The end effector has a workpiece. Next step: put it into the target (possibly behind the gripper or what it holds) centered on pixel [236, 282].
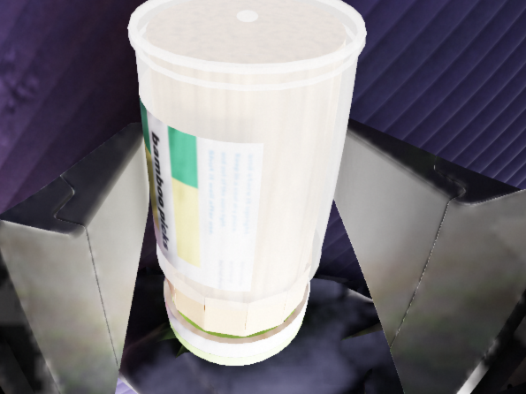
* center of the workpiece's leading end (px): x=236, y=277
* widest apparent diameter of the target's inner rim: 131 px
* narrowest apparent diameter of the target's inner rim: 102 px
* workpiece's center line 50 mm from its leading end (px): x=244, y=133
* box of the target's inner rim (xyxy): [171, 235, 302, 337]
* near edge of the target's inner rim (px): x=235, y=338
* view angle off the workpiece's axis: 37.2°
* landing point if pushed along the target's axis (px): x=236, y=295

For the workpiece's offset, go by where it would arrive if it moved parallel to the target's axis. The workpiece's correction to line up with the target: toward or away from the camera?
Away

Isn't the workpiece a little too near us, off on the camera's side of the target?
Yes
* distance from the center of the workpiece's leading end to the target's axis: 5.3 mm
